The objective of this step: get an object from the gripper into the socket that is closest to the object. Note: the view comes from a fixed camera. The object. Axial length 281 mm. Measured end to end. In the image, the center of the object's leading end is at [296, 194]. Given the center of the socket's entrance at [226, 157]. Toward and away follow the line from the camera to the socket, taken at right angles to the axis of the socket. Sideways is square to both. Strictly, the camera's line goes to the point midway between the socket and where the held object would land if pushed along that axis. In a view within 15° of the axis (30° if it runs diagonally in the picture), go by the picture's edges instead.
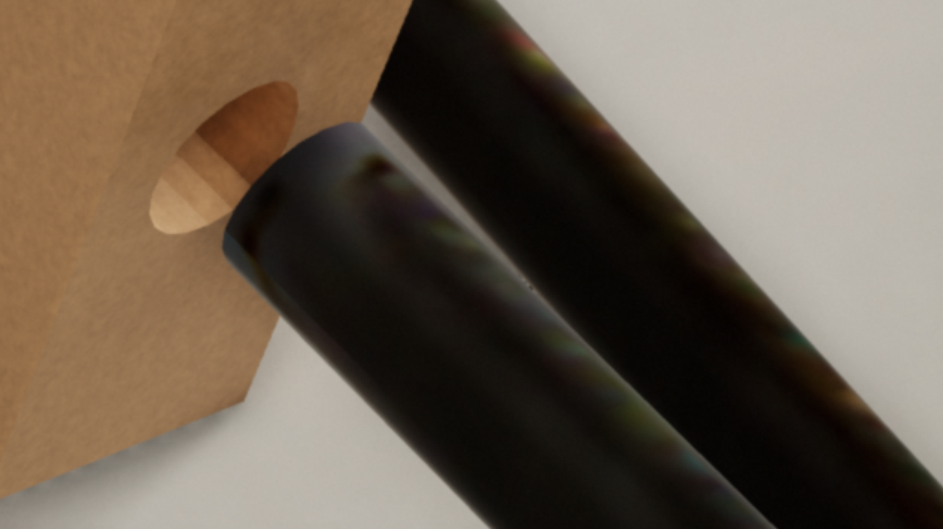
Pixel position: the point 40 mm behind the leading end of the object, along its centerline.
[564, 461]

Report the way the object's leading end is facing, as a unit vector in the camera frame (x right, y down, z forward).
[-0.64, -0.62, 0.45]

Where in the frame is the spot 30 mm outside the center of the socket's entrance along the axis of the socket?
[424, 353]

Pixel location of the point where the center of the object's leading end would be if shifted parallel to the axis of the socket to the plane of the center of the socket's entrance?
[237, 135]

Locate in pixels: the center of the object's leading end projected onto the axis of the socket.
[285, 216]

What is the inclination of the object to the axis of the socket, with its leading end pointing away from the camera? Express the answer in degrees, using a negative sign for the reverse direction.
+1

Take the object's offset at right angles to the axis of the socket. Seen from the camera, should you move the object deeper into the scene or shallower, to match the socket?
Deeper

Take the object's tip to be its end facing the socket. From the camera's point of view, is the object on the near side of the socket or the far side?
The near side.
